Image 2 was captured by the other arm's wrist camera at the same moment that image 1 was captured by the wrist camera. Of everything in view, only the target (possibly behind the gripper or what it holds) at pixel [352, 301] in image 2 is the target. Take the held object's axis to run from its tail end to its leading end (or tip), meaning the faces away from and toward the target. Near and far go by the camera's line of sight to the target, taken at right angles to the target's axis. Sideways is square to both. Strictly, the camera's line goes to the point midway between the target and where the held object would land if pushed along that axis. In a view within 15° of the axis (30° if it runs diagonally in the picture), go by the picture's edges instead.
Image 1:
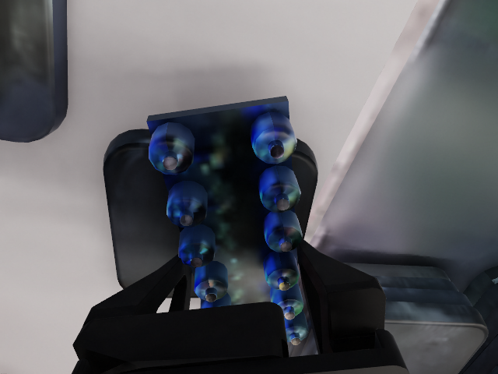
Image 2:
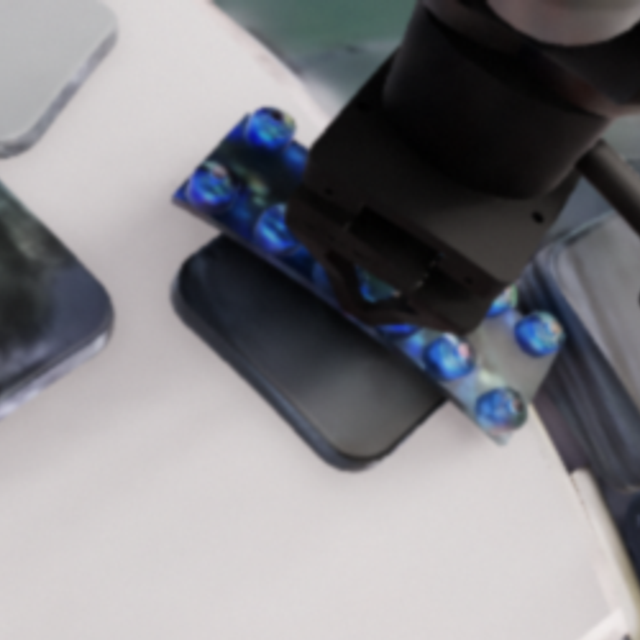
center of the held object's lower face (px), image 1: (241, 241)
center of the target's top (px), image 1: (211, 233)
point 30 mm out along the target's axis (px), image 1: (211, 270)
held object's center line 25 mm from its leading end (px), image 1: (244, 274)
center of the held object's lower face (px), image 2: (379, 270)
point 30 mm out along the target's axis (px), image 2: (379, 272)
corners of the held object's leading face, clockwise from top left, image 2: (244, 119), (550, 354), (499, 446), (170, 202)
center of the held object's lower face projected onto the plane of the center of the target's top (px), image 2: (371, 279)
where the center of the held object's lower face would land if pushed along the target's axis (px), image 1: (240, 231)

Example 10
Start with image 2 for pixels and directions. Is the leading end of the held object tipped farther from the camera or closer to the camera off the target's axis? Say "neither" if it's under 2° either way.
neither

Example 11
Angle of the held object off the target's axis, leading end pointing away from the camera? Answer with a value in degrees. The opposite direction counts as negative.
0

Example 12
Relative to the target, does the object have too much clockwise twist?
No.

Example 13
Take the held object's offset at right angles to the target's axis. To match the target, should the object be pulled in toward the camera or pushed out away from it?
Pulled in

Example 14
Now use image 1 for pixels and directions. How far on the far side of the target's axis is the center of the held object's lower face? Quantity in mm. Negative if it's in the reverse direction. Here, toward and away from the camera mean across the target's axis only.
0
